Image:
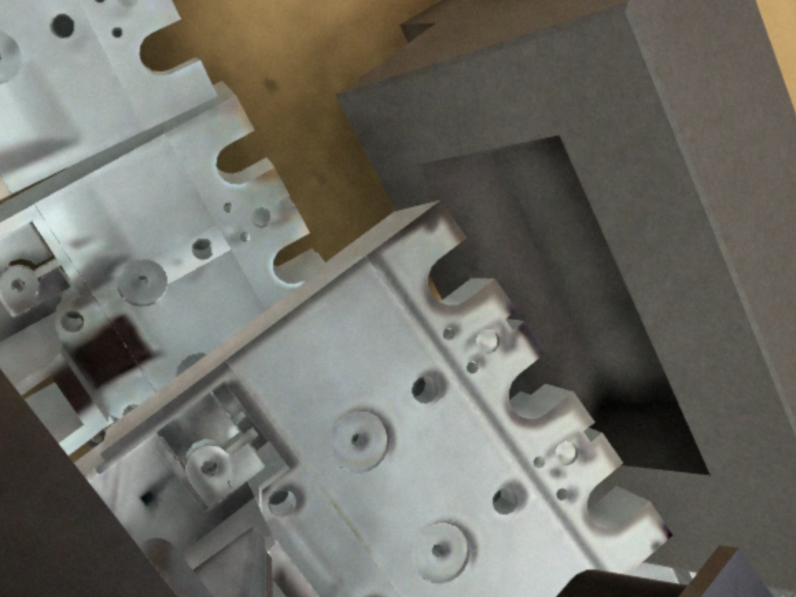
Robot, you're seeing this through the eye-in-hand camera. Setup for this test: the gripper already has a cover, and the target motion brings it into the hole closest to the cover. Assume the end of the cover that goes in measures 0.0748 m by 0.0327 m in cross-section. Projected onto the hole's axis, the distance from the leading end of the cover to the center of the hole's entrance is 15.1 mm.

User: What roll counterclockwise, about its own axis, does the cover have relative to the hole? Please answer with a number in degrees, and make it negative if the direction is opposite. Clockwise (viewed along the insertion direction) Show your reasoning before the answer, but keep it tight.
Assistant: Across its leading end, its midline runs from [415, 206] to [629, 513]
Matched to the hole, that would run from [431, 207] to [606, 498]
So it's rolled about 14° counterclockwise
Final answer: 14
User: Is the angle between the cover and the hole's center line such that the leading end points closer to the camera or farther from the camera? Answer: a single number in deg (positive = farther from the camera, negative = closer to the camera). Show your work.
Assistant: If it were straight, the cover would be seen about 53° from end-on
It's seen about 76° from end-on
Its rear end leans 76 - 53 = 23° farther from the camera, so its leading end points closer to the camera
Final answer: -23
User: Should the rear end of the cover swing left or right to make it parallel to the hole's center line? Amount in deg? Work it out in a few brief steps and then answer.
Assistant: Leading end at [524, 363]
50 mm back along its center line: [320, 525]
If it were straight, that would be at [367, 545]
The difference has a component of 51.6 px left
At about 5.77 px/mm, that's 51.6 / 5.77 = 8.9 mm
Its rear end leans asin(8.9 / 50) = 10° that way, so its leading end points right
Final answer: Right, 10 deg
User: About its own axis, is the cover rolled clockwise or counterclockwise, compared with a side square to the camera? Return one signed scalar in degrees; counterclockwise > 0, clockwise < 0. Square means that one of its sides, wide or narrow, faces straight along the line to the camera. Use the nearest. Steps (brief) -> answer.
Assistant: Across its leading end, its midline runs from [415, 206] to [629, 513]
Square to the camera, that would run from [405, 217] to [654, 520]
So it's rolled about 18° clockwise
Final answer: -18
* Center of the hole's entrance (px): [562, 318]
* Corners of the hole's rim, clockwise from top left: [417, 164], [559, 134], [710, 475], [565, 458]
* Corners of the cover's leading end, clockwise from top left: [394, 211], [440, 200], [673, 535], [592, 494]
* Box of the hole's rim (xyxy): [417, 134, 710, 475]
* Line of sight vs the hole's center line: 50 deg
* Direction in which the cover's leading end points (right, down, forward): [0.79, -0.59, 0.16]
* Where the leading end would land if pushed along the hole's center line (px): [563, 318]
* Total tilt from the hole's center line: 25 deg
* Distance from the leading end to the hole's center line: 0.3 mm
